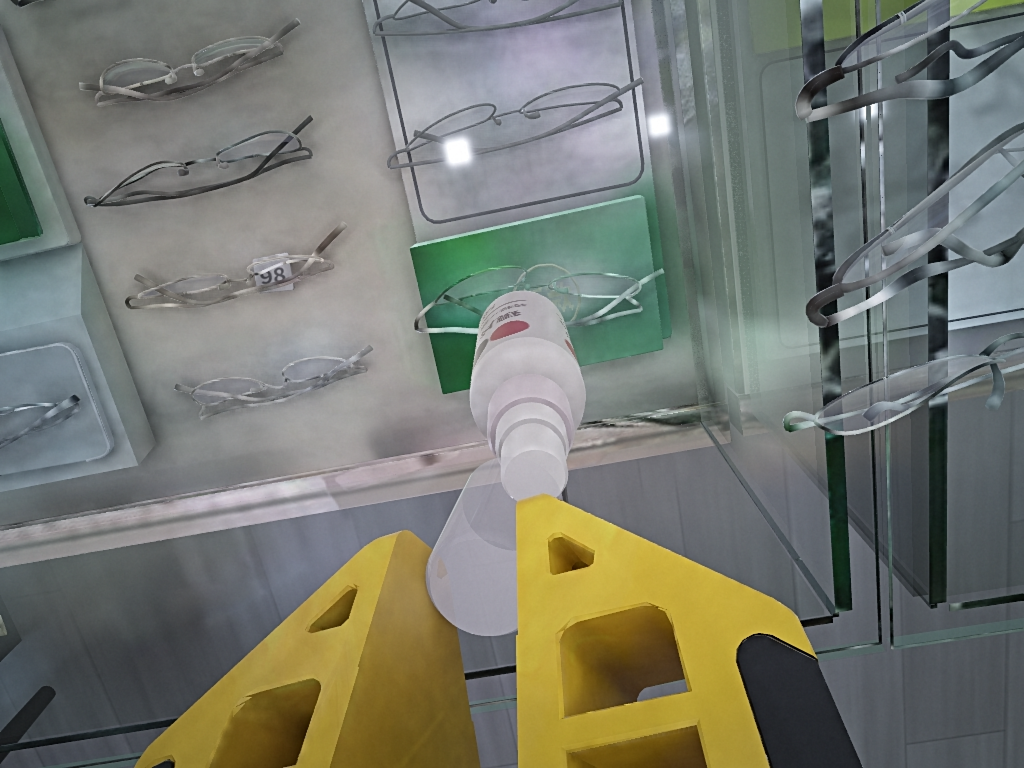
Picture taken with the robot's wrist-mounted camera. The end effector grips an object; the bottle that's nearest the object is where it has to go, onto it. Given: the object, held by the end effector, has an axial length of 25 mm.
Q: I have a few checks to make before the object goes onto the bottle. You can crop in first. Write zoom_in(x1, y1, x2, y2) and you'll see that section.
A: zoom_in(360, 370, 640, 650)
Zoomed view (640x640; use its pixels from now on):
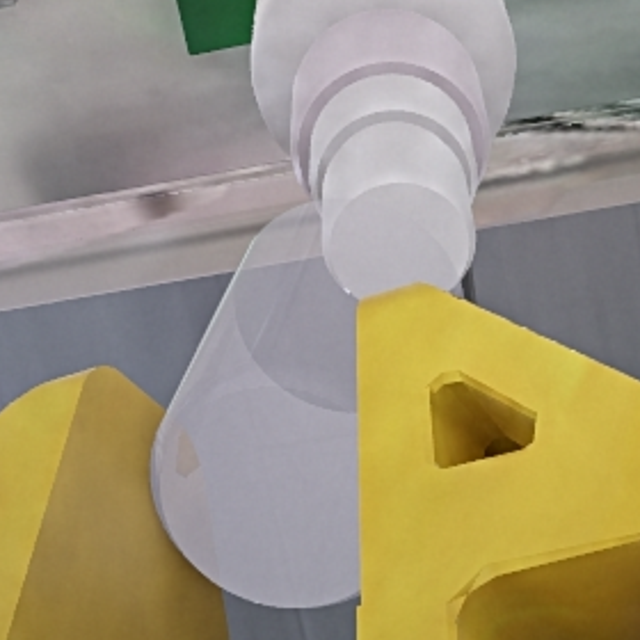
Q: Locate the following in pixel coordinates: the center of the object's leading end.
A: [348, 307]
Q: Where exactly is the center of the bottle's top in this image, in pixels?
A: [398, 247]
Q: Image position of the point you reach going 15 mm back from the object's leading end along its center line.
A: [312, 411]
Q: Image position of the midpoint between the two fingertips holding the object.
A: [258, 368]
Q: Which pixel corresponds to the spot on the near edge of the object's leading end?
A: [346, 197]
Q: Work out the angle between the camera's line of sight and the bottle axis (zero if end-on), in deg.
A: 25
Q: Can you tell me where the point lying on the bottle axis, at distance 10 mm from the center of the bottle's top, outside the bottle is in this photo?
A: [401, 304]
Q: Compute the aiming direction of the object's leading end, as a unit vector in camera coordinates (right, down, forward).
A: [0.15, -0.27, 0.95]
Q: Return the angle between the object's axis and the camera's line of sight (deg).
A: 26
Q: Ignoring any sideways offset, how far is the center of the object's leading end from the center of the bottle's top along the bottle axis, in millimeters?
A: 19 mm
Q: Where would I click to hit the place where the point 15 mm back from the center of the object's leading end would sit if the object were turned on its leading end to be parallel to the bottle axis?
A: [346, 421]
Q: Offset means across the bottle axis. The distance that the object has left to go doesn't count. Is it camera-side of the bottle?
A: Yes.
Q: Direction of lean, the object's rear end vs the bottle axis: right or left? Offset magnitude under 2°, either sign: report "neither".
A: left
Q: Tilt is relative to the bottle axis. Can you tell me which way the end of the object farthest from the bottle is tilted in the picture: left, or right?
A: Left
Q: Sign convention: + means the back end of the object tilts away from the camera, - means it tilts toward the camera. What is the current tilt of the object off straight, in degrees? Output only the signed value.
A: -3
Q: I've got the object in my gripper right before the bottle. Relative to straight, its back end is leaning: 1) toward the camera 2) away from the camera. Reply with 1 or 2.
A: 1
